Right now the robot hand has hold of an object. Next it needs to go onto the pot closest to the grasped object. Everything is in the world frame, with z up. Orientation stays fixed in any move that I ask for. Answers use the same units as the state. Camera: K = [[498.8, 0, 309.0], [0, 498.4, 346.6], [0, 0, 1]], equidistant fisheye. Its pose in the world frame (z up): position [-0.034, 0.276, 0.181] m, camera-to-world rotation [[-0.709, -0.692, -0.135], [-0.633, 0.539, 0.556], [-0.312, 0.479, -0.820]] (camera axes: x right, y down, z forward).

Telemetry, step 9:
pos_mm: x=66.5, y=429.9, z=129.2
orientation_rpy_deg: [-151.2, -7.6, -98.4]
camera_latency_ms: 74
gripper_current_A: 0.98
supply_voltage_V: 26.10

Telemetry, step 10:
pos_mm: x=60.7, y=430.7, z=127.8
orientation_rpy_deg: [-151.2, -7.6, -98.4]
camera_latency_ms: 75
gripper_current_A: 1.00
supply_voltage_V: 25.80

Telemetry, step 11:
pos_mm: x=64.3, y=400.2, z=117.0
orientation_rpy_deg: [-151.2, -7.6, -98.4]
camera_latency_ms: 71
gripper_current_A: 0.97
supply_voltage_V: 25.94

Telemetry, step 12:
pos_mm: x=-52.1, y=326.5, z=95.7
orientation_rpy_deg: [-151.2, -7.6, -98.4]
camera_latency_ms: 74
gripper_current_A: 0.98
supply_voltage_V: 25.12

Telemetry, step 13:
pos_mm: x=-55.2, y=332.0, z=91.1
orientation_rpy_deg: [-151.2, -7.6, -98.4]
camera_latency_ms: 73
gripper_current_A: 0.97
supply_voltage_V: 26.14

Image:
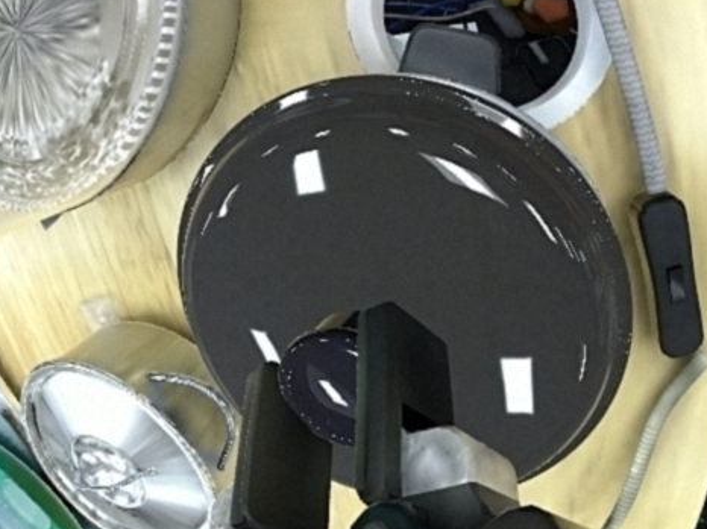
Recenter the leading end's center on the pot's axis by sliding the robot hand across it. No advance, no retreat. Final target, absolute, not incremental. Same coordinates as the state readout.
x=-56.0, y=331.4, z=91.1

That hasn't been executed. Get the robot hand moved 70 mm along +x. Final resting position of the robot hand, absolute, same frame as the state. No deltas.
x=14.8, y=332.0, z=91.1

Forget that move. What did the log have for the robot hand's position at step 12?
x=-52.1, y=326.5, z=95.7
